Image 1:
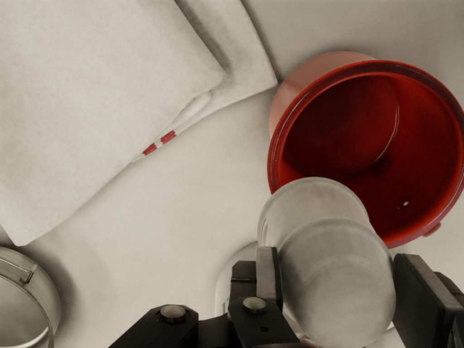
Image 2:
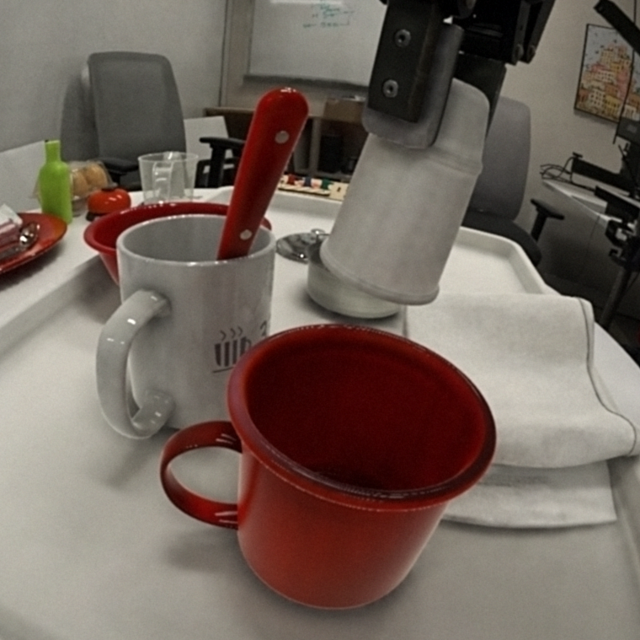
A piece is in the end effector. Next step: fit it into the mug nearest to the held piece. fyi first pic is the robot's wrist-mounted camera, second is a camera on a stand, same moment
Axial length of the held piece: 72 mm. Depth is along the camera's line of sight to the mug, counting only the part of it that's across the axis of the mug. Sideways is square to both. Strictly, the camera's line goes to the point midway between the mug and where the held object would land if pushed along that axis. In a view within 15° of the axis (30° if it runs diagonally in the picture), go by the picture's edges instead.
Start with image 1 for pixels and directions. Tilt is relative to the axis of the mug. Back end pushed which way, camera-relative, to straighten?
Away from the camera.
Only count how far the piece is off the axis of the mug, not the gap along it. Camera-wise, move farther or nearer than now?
Nearer
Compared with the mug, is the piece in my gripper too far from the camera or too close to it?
It's too far from the camera.
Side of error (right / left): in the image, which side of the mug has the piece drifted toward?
Left
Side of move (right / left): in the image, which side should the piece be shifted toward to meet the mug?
Right
